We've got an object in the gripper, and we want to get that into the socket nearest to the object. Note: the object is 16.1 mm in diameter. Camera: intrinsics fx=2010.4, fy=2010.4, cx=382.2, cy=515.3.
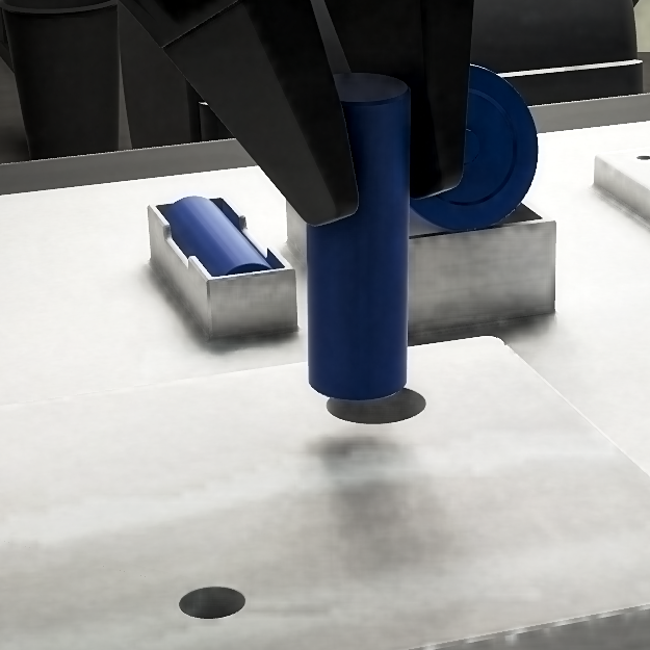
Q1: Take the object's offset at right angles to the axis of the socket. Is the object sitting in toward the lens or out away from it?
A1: in
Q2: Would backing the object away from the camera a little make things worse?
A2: No
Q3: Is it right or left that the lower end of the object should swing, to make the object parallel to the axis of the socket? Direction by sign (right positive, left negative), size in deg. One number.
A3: 1
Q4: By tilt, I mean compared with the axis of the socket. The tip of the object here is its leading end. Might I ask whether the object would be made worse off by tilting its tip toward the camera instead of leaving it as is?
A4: No
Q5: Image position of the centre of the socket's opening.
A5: (375, 403)
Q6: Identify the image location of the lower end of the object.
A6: (357, 381)
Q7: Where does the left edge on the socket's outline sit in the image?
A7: (326, 404)
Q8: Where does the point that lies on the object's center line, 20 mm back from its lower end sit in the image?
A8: (357, 266)
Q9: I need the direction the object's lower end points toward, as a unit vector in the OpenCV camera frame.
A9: [-0.01, 0.88, 0.48]
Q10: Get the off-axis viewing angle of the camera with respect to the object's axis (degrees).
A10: 65
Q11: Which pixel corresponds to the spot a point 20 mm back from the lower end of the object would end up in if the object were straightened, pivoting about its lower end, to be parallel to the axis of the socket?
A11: (354, 265)
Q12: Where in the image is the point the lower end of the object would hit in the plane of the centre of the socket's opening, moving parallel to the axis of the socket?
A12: (358, 429)
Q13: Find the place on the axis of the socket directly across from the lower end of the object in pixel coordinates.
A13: (374, 356)
